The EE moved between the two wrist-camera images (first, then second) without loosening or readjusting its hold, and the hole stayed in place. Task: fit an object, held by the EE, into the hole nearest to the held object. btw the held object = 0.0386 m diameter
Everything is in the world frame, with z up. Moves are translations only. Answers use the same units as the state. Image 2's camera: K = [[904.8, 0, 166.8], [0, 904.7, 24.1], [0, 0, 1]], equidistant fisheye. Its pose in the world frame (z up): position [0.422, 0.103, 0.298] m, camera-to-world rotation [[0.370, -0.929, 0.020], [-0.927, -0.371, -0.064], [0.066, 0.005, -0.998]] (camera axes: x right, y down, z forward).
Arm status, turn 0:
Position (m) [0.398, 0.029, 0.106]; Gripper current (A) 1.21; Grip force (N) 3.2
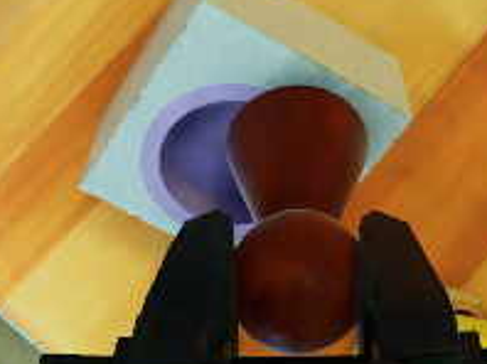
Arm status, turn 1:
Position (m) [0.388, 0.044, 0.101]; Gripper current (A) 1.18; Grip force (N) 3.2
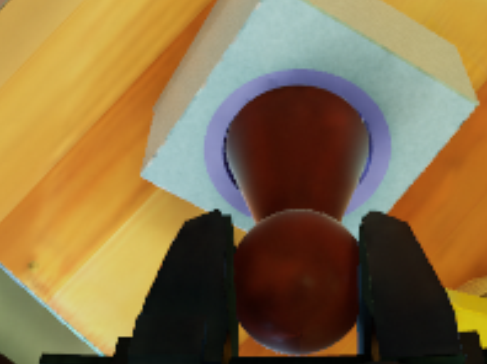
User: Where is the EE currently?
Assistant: [0.388, 0.044, 0.101]
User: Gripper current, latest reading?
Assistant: 1.18 A
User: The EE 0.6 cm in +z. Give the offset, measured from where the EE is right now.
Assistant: [0.000, 0.000, 0.006]
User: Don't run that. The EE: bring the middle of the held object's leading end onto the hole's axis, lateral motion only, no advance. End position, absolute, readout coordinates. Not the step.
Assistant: [0.385, 0.042, 0.100]
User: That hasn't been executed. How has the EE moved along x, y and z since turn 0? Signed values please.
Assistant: [-0.010, 0.015, -0.005]
